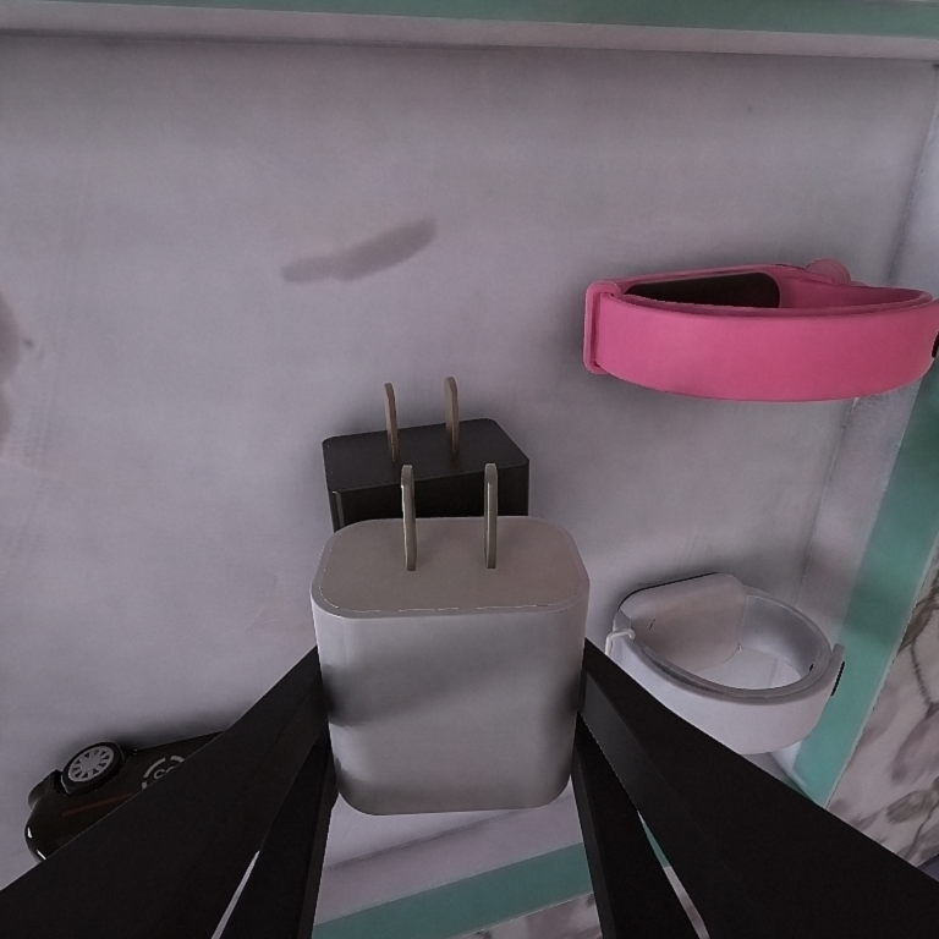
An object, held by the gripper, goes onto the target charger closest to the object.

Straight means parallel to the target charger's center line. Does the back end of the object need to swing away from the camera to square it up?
Yes
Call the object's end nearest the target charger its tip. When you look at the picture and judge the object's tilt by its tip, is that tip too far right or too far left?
The tip is too far right.
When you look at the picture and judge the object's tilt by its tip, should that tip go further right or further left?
The tip should go further left.
